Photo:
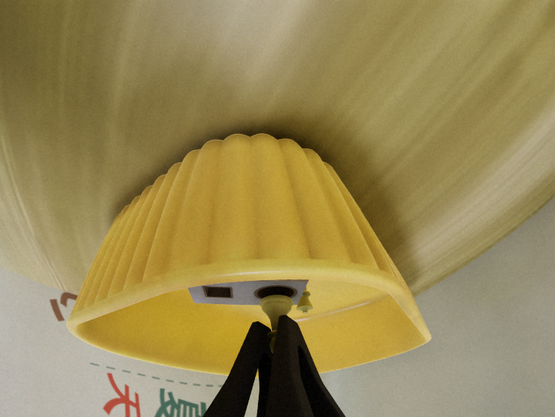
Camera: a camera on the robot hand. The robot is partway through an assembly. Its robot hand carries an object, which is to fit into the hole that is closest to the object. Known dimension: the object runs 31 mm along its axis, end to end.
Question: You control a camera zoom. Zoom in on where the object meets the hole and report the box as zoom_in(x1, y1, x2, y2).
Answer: zoom_in(230, 260, 330, 360)
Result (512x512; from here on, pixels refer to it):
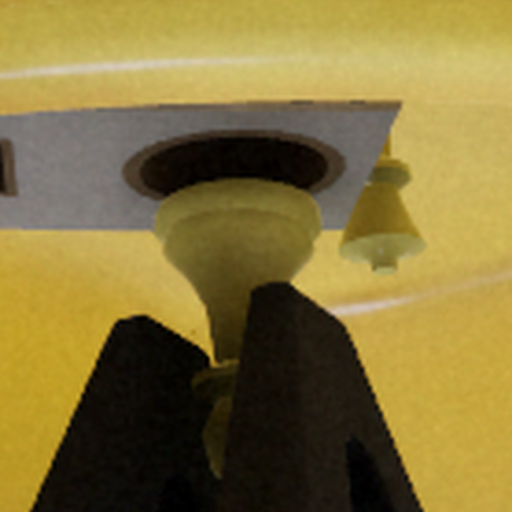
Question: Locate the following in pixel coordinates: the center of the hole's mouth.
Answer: [233, 172]
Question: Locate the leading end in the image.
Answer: [237, 214]
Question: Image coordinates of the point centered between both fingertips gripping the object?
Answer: [229, 315]
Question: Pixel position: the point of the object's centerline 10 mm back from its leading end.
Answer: [241, 304]
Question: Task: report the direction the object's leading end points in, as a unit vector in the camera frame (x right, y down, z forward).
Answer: [-0.05, -0.70, 0.72]
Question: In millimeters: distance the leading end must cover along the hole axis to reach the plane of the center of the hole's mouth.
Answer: 2.9 mm
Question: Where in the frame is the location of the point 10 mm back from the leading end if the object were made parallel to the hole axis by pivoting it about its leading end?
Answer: [241, 307]
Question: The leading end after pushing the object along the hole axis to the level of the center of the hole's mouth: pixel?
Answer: [235, 188]
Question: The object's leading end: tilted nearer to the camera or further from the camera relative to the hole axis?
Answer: Further
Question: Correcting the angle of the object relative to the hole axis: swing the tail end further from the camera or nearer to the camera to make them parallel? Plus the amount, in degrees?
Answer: Further, 6°
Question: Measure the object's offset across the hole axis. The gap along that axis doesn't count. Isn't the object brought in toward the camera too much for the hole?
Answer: No
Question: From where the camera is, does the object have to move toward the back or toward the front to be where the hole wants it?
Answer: front
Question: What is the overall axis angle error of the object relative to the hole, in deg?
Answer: 6°
